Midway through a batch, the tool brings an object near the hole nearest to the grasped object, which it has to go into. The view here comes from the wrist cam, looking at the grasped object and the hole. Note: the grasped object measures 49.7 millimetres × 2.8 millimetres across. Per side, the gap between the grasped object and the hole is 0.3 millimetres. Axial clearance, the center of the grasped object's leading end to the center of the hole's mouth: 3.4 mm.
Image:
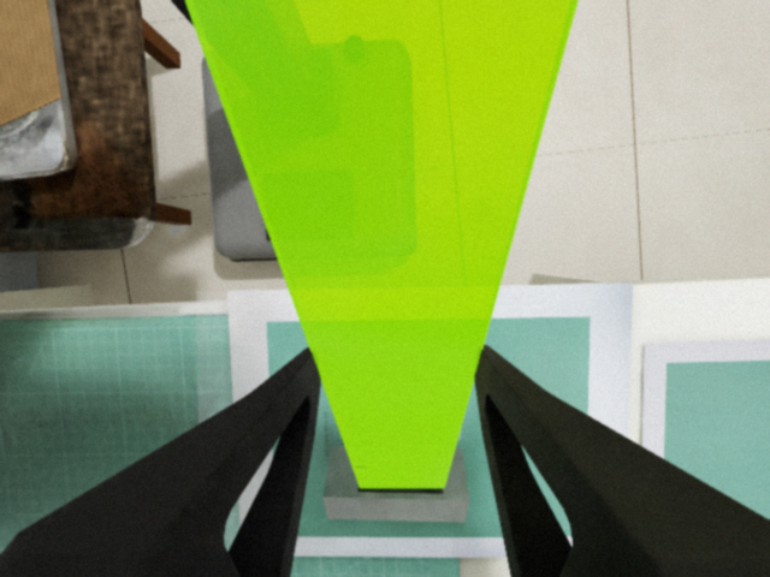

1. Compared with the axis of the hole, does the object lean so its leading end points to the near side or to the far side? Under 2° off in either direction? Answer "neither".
far side

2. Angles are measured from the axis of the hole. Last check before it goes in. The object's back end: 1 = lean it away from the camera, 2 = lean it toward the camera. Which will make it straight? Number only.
1

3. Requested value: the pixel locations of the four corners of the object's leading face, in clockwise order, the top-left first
[360, 483], [443, 483], [444, 488], [360, 488]

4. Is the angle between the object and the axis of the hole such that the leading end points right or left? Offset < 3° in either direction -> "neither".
neither

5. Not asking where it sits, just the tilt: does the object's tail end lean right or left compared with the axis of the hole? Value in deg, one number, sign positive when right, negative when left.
-1

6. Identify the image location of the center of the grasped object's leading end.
[401, 485]

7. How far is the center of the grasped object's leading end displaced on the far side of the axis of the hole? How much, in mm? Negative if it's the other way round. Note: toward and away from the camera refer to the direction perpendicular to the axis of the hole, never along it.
1

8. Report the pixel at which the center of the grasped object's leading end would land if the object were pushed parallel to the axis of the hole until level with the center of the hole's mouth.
[402, 488]

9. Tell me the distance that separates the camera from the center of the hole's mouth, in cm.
25.4 cm

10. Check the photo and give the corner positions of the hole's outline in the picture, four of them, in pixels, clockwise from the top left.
[358, 486], [442, 487], [443, 493], [357, 491]

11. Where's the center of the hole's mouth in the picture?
[400, 489]

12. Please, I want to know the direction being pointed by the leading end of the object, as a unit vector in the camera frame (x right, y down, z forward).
[0.05, 0.66, 0.75]

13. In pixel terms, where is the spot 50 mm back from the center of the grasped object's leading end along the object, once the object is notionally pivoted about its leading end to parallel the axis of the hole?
[401, 435]

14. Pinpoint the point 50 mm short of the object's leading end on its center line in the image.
[400, 458]

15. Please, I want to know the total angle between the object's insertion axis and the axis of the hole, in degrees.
13°
